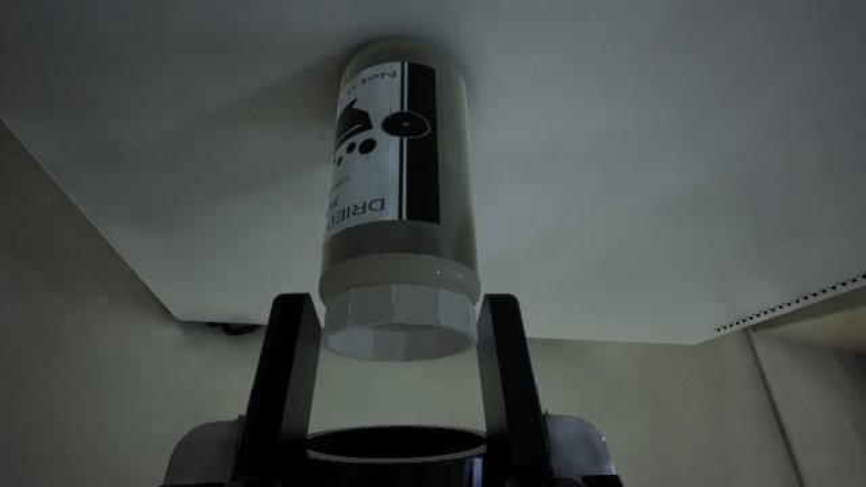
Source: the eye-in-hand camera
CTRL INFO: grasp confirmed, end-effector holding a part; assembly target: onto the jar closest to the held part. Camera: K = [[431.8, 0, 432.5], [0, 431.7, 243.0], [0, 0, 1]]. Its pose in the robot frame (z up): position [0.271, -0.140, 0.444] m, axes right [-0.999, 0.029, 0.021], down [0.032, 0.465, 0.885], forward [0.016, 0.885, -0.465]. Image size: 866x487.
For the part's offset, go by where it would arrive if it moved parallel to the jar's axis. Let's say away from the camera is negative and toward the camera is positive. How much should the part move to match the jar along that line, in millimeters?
-8.6 mm

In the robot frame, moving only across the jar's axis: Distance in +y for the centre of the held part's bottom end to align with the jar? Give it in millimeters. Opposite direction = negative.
8.6

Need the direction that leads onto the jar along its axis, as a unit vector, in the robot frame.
[0.00, 0.00, -1.00]

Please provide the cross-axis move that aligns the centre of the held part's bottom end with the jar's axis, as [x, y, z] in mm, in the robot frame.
[0.5, 8.6, 0.0]

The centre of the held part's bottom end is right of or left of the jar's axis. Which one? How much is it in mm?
left, 0.4 mm

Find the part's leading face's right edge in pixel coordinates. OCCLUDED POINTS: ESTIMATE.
(501, 437)

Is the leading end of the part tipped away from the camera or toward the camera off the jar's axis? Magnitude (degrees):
toward, 12°

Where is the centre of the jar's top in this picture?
(399, 345)

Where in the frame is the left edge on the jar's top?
(321, 345)

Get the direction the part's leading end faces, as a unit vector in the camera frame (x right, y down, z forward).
[0.00, -0.96, 0.26]

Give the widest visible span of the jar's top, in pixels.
155 px

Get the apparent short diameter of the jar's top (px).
40 px

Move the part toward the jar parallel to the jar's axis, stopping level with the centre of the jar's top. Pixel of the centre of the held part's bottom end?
(398, 335)

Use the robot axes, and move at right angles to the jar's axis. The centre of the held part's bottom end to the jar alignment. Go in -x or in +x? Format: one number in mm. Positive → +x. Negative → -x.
0.5

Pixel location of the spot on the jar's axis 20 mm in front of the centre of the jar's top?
(398, 432)

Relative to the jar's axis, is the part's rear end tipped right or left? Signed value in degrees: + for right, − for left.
0

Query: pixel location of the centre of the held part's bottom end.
(396, 439)

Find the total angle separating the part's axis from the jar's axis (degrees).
12°
